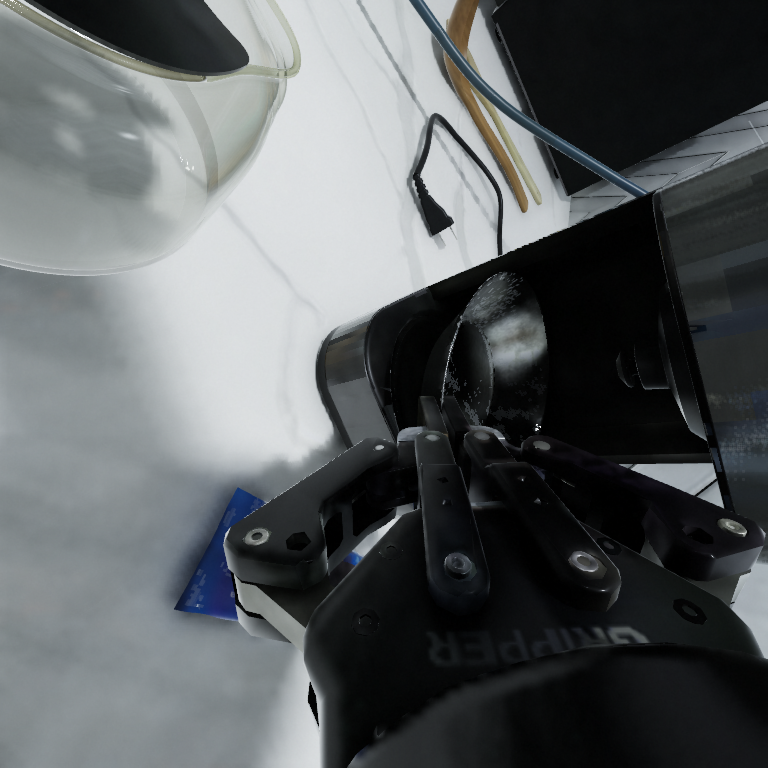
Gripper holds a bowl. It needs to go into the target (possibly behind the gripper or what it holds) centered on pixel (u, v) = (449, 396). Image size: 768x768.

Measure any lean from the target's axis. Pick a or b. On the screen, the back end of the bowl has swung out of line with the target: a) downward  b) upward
a
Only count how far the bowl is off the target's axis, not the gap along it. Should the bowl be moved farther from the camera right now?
Yes
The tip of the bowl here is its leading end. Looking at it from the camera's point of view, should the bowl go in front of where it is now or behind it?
behind
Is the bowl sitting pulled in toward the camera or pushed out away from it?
Pulled in toward the camera, 11 mm.
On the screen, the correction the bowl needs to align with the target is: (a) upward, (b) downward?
(b) downward
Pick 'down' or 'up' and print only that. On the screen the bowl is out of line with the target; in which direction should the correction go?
down
